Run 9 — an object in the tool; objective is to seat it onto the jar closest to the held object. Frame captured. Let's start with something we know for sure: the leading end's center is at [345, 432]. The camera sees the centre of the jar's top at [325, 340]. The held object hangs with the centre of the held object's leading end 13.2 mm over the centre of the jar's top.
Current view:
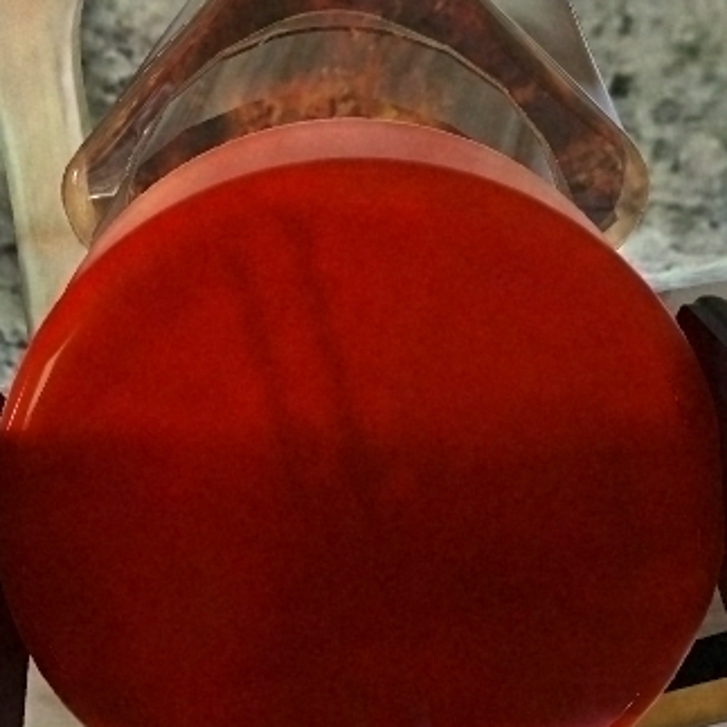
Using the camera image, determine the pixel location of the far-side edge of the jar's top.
[297, 535]
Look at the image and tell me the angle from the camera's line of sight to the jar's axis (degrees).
31°
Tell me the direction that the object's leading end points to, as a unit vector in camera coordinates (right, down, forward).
[0.03, -0.30, 0.95]
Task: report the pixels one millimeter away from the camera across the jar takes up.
8.5
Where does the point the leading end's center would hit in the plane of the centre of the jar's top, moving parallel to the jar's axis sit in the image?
[355, 358]
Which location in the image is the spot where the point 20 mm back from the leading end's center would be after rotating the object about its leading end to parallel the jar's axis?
[327, 579]
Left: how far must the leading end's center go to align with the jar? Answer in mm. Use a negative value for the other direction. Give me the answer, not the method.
3.3
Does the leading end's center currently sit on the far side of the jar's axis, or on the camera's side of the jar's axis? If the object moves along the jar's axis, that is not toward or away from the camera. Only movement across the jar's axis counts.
far side
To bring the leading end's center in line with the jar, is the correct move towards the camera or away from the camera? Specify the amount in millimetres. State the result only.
towards, 1.6 mm
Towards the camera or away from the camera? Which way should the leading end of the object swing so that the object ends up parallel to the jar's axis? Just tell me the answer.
towards
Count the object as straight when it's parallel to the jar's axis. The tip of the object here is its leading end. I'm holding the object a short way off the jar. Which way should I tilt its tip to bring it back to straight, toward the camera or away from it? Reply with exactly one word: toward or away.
toward
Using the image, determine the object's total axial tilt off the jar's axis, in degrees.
15°
